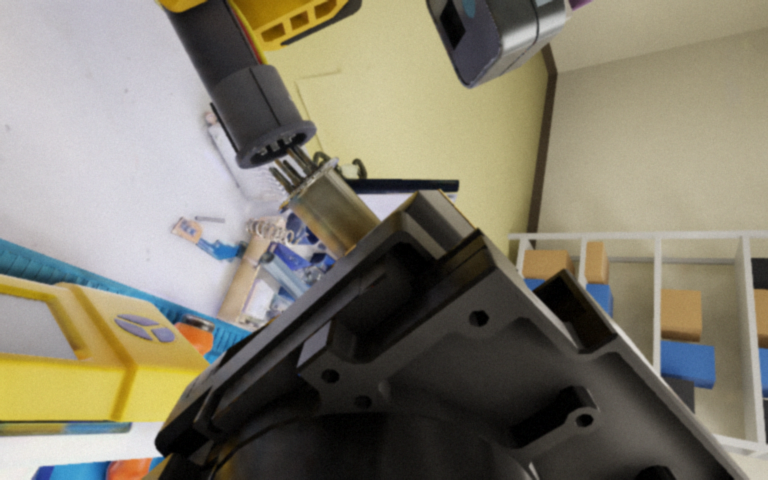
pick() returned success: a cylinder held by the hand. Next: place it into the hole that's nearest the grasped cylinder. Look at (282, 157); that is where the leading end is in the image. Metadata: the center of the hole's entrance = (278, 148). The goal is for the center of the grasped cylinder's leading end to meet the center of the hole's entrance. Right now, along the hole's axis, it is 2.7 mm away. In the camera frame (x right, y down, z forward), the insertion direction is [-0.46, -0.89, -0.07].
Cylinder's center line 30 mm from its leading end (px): (340, 220)
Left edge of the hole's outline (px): (250, 162)
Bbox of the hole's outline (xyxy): [249, 133, 306, 163]
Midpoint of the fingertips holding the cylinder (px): (390, 265)
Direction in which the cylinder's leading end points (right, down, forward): [-0.67, -0.73, -0.12]
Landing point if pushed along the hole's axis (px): (278, 150)
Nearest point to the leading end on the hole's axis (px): (282, 155)
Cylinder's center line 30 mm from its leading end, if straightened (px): (322, 233)

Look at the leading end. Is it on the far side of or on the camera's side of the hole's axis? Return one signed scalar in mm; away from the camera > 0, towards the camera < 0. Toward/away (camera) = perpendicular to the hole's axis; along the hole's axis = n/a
2.3

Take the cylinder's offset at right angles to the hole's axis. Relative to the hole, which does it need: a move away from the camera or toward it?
toward

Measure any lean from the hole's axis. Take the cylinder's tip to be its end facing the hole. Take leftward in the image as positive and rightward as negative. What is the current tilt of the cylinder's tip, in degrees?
16°
